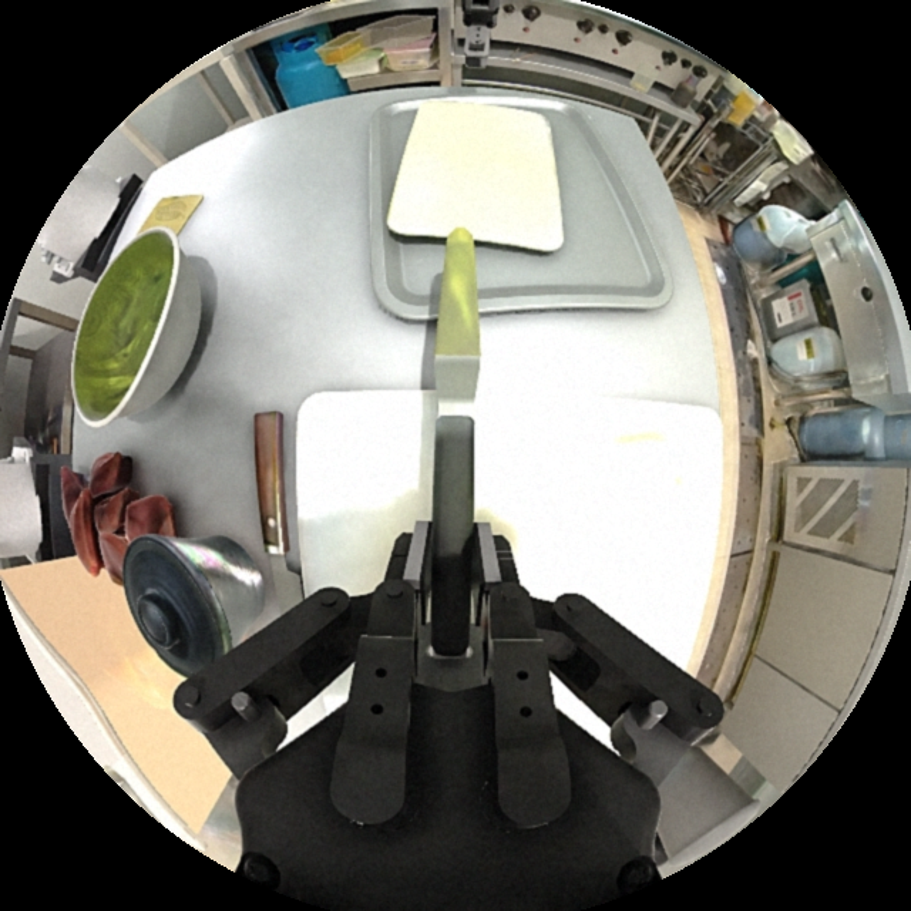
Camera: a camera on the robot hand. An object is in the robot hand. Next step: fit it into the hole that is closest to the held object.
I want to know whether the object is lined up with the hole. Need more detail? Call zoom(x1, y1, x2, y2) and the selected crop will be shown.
zoom(350, 550, 520, 720)
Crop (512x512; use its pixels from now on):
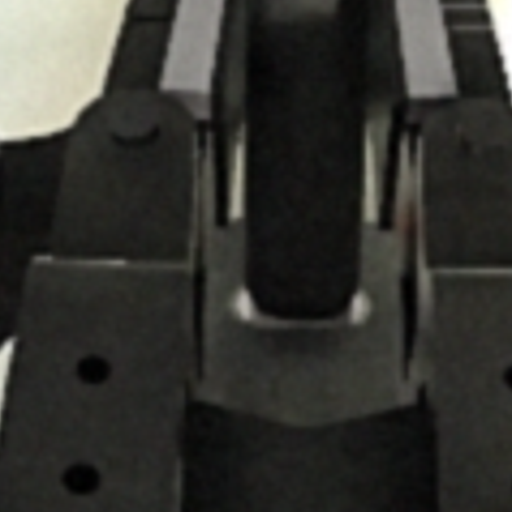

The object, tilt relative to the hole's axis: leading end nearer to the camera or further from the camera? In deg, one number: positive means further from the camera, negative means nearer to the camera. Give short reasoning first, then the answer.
If it were straight, the object would be seen about 55° from end-on
It's seen about 55° from end-on
Its rear end leans 55 - 55 = 0°
So: 0

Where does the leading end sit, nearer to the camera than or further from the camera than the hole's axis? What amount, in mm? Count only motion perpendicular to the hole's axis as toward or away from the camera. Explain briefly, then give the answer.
Leading end at [300, 309], hole at [300, 304]
Gap along the axis ≈ 2.0 mm
Pushed straight in, it lands at [300, 319]
Its miss has a component of 15.2 px nearer to the camera
Scale that way ≈ 3.59 px/mm
Offset = 15.2 / 3.59 = 4.2 mm
So: 4.2 mm nearer
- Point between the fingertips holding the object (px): [307, 3]
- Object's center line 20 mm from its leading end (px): [303, 197]
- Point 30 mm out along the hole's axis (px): [303, 135]
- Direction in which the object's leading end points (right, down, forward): [-0.02, 1.00, 0.01]
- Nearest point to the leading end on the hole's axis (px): [300, 294]
